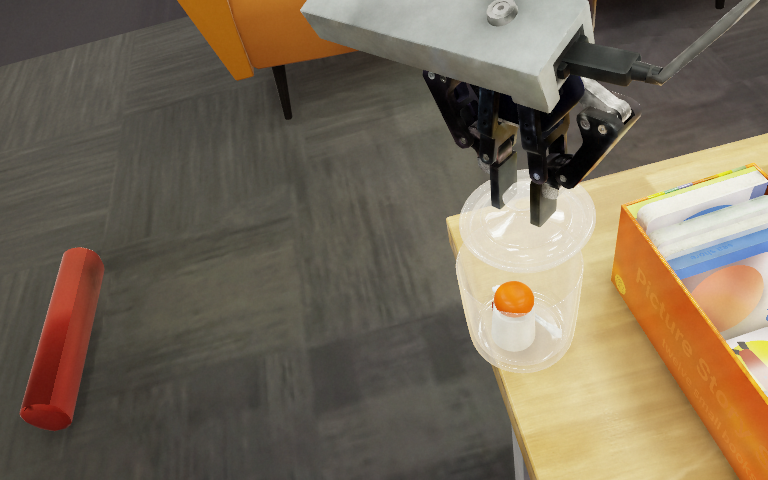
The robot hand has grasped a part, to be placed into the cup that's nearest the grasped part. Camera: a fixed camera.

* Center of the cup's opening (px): (518, 262)
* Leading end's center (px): (526, 226)
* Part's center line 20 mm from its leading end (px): (524, 207)
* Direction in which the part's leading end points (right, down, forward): [0.24, 0.63, 0.74]
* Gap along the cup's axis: 16 mm
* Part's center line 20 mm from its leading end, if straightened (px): (526, 207)
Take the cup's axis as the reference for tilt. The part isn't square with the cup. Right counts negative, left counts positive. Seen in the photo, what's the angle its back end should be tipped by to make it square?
-4°
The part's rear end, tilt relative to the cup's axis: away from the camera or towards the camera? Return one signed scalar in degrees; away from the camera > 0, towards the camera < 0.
-1
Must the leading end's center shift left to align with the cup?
Yes
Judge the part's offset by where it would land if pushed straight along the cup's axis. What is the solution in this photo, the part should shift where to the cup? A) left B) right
A
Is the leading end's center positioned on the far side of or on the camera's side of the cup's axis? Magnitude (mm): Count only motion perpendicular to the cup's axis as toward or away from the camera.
20 mm to the far side
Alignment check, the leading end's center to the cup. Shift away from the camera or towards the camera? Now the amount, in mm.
20 mm towards
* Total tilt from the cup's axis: 4°
